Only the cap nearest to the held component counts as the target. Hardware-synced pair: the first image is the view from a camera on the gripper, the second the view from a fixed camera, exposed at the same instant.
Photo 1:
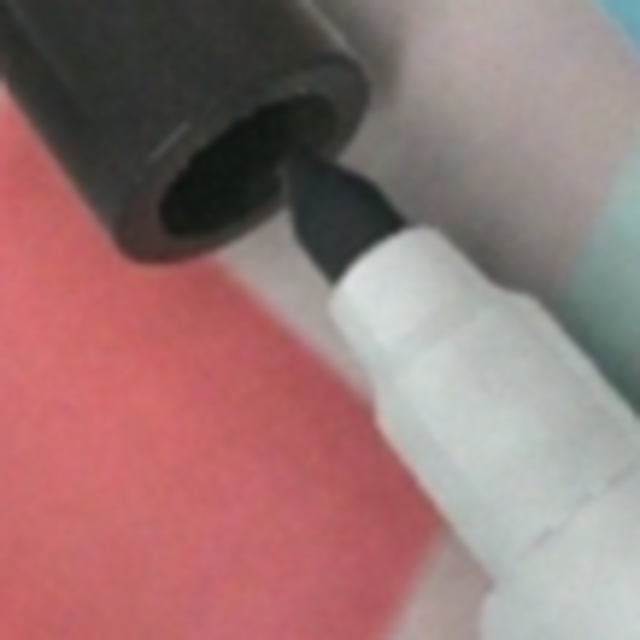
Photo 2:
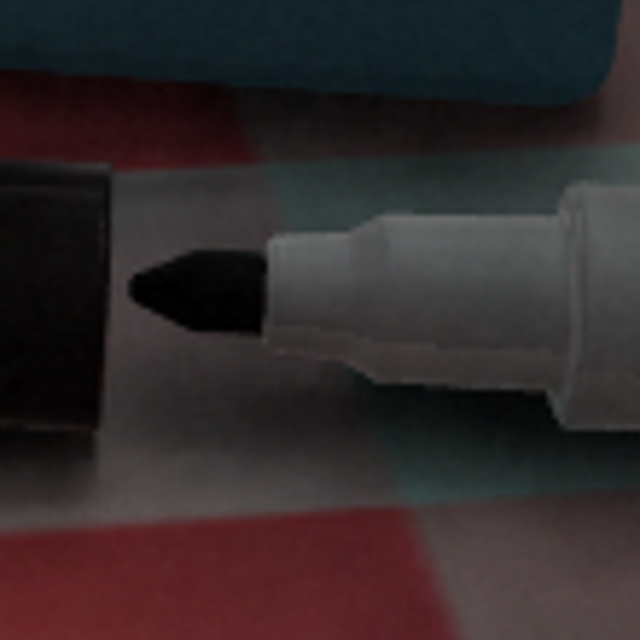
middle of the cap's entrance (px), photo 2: (107, 296)
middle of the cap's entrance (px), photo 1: (249, 166)
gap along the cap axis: 1.3 mm
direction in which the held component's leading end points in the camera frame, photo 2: [-1.00, -0.04, -0.01]
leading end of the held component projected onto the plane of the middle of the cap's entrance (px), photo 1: (276, 138)
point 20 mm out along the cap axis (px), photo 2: (440, 313)
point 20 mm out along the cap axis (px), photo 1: (471, 451)
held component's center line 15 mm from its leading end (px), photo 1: (458, 364)
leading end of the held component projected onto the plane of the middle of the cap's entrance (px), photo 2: (108, 286)
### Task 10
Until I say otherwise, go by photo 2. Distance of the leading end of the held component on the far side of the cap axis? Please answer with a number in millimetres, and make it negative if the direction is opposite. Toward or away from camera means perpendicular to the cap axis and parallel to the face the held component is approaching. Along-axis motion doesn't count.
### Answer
+2.1
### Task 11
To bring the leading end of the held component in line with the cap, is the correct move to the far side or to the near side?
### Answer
near side
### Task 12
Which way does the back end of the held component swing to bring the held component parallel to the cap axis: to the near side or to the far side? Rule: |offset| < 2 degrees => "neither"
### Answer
neither
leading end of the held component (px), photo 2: (129, 287)
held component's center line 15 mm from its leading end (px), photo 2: (376, 297)
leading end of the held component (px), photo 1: (289, 155)
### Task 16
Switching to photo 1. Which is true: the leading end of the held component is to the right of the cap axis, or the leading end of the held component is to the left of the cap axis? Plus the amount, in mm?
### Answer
2.0 mm right
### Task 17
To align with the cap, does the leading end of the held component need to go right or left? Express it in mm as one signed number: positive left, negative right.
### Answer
+2.0
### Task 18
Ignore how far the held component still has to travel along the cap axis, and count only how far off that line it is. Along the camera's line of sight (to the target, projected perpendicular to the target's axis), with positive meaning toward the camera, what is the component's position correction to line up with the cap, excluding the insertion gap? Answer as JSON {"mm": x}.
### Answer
{"mm": -0.8}
